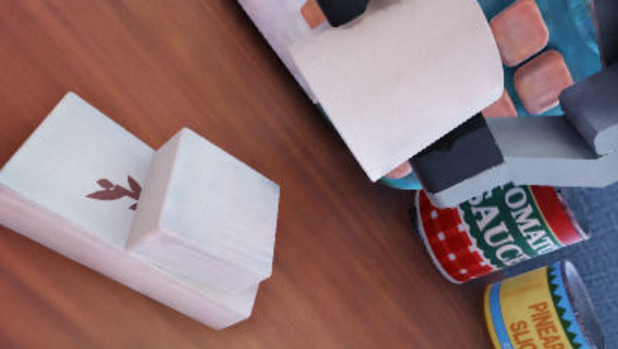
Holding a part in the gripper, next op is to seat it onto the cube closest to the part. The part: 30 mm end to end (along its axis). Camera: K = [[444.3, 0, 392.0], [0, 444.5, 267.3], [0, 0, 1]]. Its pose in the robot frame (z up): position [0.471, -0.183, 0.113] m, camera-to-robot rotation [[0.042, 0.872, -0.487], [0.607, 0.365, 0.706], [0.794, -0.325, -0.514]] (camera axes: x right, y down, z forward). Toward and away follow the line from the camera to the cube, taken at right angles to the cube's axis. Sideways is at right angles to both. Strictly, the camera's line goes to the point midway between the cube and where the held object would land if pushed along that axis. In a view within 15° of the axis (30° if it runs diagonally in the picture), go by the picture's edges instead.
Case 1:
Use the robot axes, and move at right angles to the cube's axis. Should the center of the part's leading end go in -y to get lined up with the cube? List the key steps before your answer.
Move down in the image ≈ 2.6 mm, along [0.55, 0.83, 0.00]
Move away from the camera ≈ 2.5 mm, along [-0.83, 0.55, 0.00]
y: 2.6 × 0.83 + 2.5 × 0.55 = 3.5 mm
Answer: No
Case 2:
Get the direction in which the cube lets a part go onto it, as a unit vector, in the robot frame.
[0.00, 0.00, -1.00]
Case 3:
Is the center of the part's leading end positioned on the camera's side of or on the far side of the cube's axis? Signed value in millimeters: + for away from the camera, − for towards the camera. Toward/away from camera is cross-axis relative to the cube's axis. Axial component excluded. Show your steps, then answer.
Leading end at [331, 119], cube at [229, 203]
Gap along the axis ≈ 38.2 mm
Pushed straight on, it lands at [216, 198]
Its miss has a component of 7.4 px towards the camera
Scale that way ≈ 2.99 px/mm
Offset = 7.4 / 2.99 = 2.5 mm
Answer: -2.5
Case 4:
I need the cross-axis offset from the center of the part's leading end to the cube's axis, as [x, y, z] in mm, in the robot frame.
[-0.6, 3.5, 0.0]
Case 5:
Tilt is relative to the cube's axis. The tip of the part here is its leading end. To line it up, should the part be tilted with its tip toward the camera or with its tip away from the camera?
Tilt it 28° with its tip away from the camera.
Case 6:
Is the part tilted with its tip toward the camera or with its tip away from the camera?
It's tilted 28° with its tip toward the camera.
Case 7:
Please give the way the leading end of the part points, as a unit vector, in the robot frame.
[0.39, -0.25, -0.89]
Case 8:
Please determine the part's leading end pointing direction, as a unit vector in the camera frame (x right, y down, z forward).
[-0.84, 0.54, 0.09]
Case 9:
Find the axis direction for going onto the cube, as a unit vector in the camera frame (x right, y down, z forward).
[-0.79, 0.33, 0.51]
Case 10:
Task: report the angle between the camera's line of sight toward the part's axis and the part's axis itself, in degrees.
89
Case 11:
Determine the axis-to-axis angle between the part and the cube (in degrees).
28
